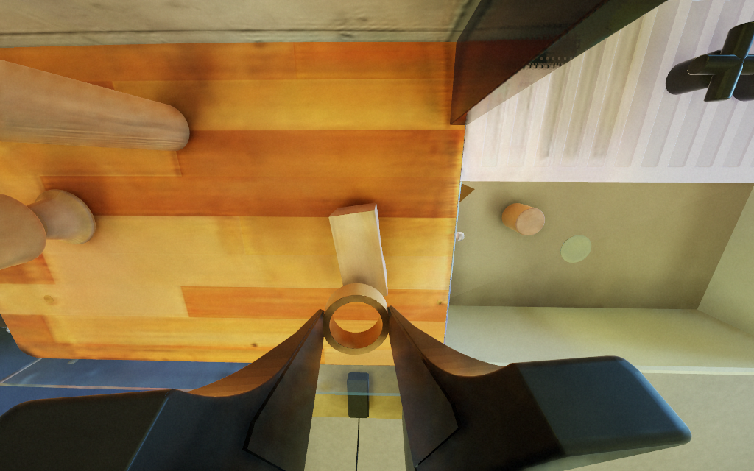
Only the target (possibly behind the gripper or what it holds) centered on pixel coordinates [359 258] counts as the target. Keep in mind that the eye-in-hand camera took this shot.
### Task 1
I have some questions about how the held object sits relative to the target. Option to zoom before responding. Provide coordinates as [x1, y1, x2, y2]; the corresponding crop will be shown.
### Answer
[200, 180, 470, 450]
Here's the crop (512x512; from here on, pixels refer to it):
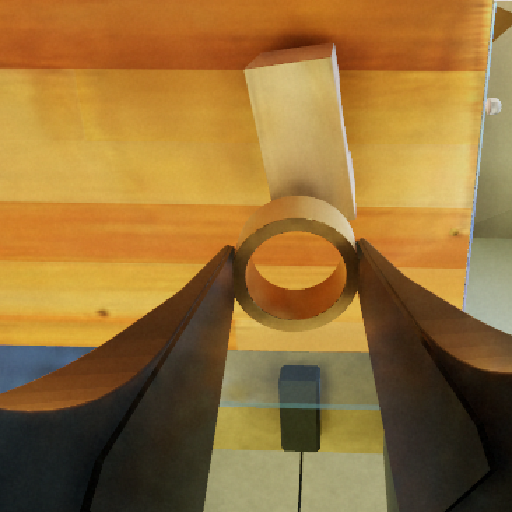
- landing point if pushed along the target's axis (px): [300, 230]
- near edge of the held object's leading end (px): [307, 196]
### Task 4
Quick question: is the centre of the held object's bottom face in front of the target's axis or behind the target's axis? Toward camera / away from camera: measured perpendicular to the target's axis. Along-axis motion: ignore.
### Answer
behind
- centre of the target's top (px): [302, 148]
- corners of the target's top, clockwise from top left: [242, 68], [331, 56], [356, 220], [276, 229]
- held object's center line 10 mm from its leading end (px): [296, 267]
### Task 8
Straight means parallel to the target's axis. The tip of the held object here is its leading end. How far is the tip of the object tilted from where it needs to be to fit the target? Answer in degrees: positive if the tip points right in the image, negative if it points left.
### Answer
-4.7°
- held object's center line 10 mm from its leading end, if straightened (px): [293, 268]
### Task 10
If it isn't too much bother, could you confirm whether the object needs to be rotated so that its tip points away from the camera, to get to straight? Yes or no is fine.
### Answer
No
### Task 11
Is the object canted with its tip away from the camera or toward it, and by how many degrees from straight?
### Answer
Tip away from the camera, 4.3°
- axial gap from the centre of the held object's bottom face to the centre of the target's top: 12 mm
